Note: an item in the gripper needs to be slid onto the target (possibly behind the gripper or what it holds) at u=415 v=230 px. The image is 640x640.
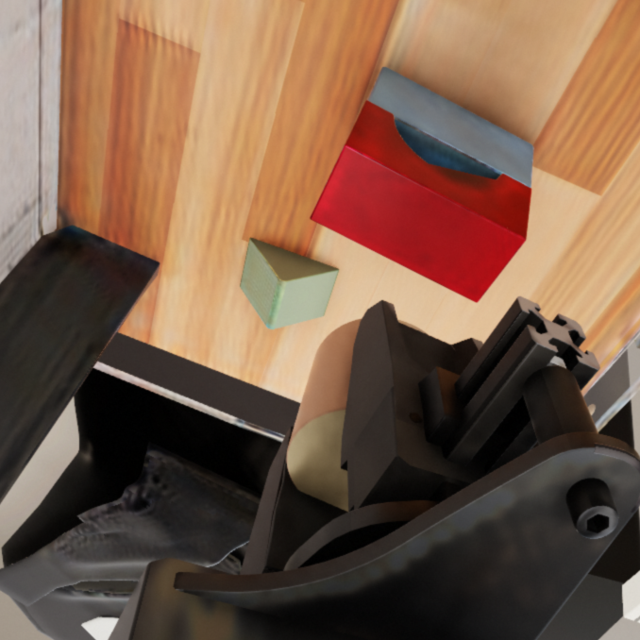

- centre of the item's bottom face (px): (381, 373)
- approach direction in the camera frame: [0.18, -0.68, 0.71]
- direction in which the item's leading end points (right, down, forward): [0.10, -0.58, 0.81]
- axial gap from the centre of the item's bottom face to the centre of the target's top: 75.2 mm
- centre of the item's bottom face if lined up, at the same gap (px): (365, 418)
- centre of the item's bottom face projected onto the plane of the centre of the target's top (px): (430, 186)
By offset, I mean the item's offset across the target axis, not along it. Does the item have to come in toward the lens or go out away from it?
out
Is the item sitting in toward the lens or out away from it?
in
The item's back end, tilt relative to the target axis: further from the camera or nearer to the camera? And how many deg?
9.0° nearer
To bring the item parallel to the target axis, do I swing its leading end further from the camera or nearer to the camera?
nearer
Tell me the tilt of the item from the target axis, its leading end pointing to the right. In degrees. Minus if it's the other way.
-3.0
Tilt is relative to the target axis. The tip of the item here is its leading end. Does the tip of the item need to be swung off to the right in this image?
Yes.
